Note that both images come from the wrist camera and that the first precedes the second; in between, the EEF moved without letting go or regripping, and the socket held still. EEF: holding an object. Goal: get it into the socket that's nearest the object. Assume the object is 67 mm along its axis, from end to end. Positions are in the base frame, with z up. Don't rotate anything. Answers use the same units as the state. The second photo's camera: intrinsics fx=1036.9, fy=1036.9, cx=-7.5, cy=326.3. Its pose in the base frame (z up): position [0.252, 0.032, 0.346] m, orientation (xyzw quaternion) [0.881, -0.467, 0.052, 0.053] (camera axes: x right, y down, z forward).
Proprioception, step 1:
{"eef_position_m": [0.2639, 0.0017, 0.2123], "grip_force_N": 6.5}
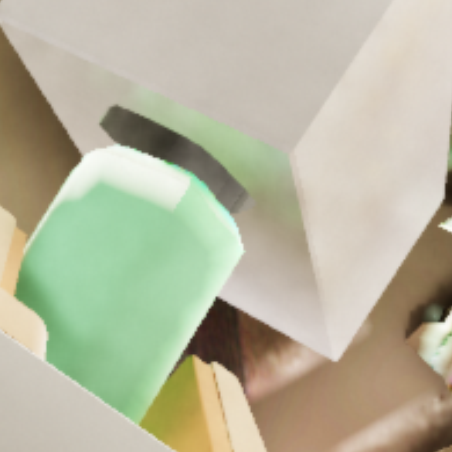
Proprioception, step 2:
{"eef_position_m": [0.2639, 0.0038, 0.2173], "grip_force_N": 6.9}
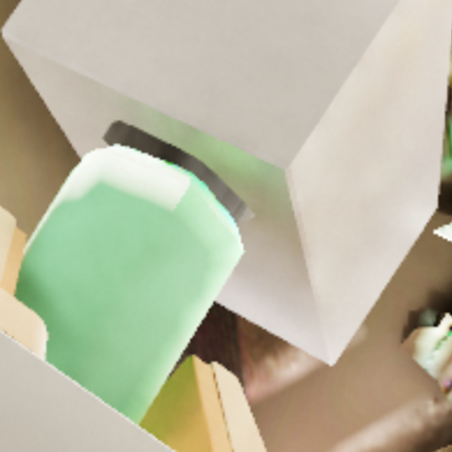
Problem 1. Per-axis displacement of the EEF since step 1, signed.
[0.0000, 0.0021, 0.0050]
